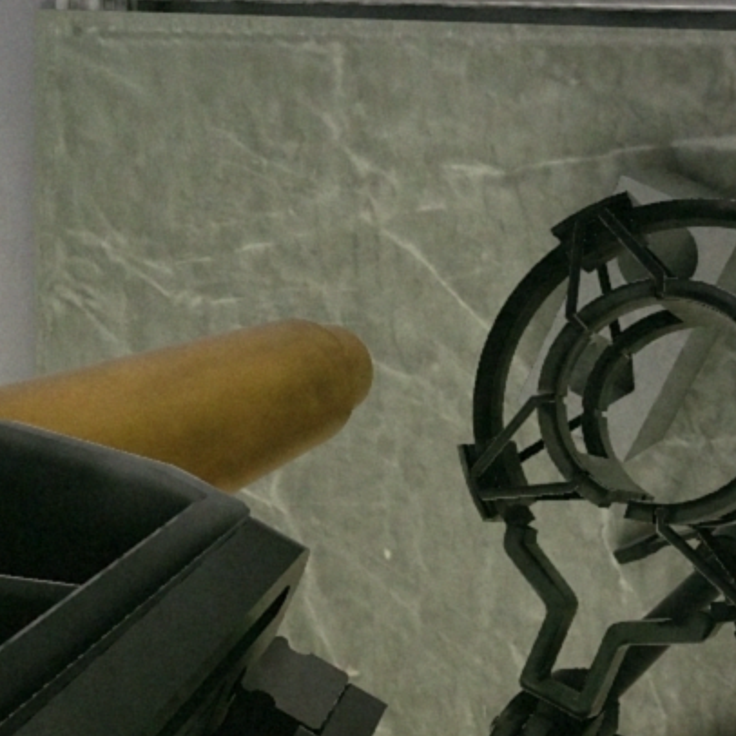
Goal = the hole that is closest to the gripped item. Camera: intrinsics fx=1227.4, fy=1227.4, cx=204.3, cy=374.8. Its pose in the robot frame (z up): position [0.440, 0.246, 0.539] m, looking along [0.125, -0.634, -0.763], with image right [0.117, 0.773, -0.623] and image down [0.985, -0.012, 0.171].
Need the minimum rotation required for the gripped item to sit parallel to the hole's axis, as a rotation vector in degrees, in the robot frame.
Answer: [10, 1, 0]
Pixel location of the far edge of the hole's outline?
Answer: x=618, y=267
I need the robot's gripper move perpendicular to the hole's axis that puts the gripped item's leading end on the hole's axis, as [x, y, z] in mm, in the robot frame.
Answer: [-4.8, -1.2, 0.0]
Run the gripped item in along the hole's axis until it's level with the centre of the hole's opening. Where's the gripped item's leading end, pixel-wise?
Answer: x=660, y=268
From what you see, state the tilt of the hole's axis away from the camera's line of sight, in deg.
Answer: 19.4
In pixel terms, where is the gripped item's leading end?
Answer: x=330, y=369
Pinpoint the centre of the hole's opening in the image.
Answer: x=656, y=256
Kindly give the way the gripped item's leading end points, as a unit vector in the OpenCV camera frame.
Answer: [0.48, -0.15, 0.86]
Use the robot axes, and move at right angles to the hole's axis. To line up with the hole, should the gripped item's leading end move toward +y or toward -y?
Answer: -y
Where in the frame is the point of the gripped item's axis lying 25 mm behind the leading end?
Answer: x=288, y=385
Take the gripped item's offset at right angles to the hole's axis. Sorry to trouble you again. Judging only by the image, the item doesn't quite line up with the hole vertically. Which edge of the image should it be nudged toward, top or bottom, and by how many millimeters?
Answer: Top, 5 mm
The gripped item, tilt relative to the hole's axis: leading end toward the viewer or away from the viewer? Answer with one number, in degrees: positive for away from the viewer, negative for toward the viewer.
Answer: +10.1
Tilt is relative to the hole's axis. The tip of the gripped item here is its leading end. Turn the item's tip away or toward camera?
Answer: toward
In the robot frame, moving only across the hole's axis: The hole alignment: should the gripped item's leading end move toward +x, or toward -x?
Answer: -x
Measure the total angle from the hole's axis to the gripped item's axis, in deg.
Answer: 10.2
